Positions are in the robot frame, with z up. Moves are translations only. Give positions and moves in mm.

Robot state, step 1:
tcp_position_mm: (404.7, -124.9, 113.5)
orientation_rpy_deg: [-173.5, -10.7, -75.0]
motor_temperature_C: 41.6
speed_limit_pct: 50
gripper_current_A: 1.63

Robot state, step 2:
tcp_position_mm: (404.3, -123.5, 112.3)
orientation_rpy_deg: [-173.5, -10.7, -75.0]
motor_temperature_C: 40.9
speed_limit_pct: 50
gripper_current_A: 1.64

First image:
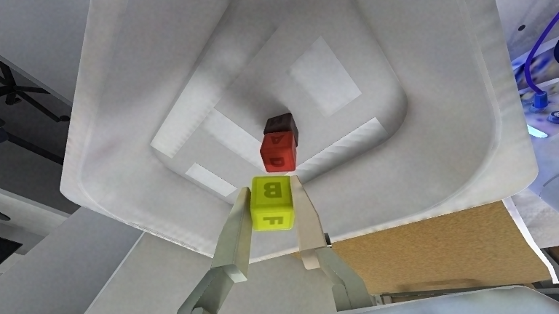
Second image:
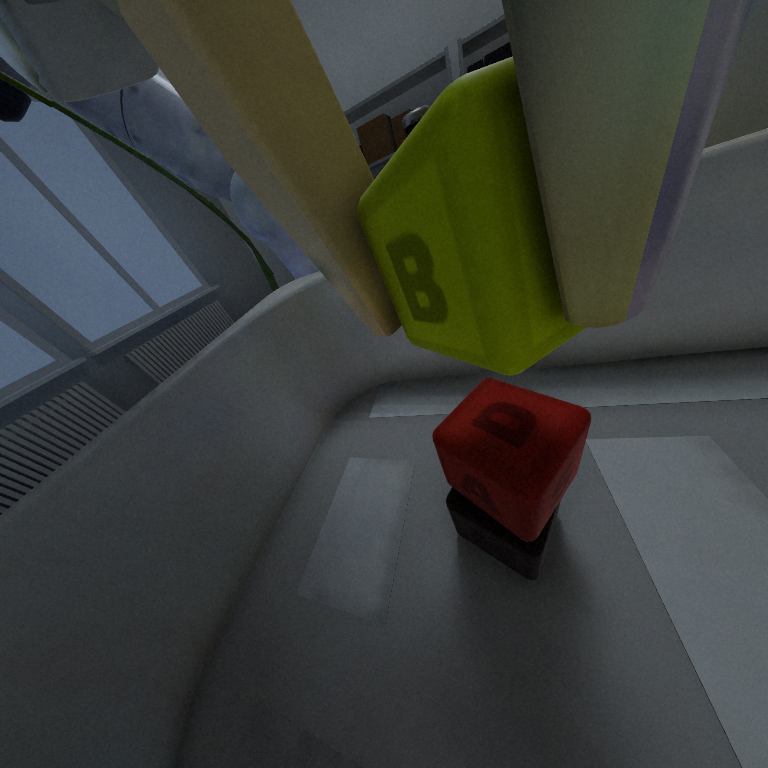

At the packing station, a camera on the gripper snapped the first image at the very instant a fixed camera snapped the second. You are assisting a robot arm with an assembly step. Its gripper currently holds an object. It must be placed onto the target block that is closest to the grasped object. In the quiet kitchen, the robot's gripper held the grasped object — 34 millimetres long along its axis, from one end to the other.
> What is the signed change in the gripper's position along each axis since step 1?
(-0.4, 1.4, -1.2)
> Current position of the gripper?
(404.3, -123.5, 112.3)
